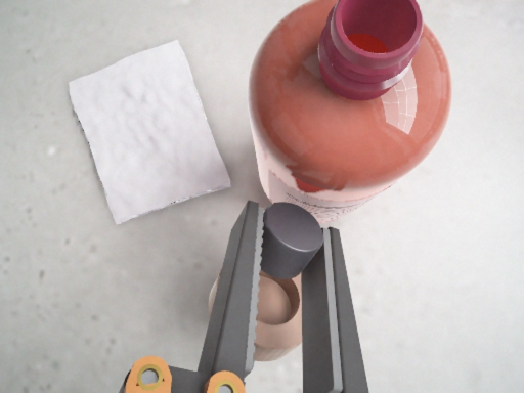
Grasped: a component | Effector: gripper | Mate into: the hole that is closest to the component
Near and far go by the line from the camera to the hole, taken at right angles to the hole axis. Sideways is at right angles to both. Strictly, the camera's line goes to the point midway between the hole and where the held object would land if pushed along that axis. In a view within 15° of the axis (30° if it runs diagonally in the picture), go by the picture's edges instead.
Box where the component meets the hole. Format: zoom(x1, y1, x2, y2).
zoom(130, 213, 310, 393)
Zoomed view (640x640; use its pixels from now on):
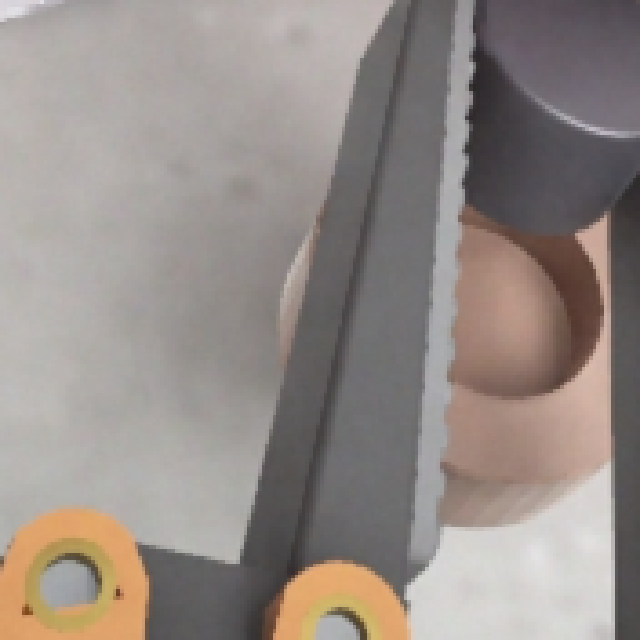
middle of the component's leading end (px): (518, 143)
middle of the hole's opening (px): (497, 287)
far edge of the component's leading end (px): (561, 86)
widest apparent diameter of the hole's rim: 232 px
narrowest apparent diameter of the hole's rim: 194 px
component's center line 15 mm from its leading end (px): (573, 62)
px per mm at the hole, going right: 7.8
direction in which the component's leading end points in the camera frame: [-0.39, 0.69, 0.61]
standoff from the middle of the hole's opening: 26.1 mm
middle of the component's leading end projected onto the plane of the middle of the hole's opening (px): (449, 247)
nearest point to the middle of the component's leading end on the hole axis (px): (572, 187)
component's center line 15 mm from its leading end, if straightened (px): (565, 73)
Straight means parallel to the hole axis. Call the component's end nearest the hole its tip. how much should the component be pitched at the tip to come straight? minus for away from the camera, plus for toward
-8°
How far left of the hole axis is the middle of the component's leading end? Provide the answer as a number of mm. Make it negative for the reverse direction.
+8.1
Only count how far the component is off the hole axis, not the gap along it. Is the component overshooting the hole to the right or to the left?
left
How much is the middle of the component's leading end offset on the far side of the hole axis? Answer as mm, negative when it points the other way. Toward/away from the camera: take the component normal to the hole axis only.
+0.4
